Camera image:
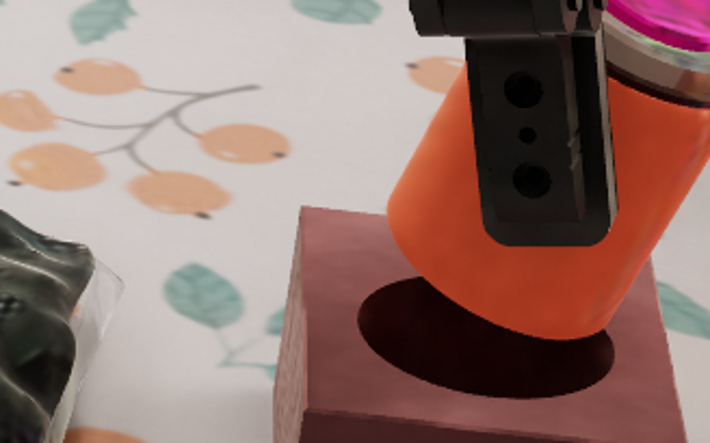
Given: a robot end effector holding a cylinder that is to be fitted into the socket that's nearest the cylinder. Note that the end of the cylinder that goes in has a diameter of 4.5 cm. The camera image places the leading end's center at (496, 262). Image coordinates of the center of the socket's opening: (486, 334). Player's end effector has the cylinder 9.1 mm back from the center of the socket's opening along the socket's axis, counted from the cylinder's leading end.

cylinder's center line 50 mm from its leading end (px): (629, 37)
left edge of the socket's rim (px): (358, 312)
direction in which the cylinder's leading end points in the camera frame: [-0.41, 0.74, 0.53]
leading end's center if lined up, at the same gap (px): (494, 289)
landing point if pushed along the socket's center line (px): (488, 307)
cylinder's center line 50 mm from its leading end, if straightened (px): (543, 5)
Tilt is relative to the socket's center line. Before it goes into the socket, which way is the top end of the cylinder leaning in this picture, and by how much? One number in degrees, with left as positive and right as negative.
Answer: -18°
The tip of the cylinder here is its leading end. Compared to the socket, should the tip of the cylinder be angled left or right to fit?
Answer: Right.
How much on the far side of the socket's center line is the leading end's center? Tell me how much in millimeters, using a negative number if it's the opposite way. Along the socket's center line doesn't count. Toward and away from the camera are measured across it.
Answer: +10.6
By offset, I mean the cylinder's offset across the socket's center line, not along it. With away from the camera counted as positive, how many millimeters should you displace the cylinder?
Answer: -10.6 mm
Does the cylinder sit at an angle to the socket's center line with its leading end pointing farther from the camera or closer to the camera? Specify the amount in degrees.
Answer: farther, 2 deg
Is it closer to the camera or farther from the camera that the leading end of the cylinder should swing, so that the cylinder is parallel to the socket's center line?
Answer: closer
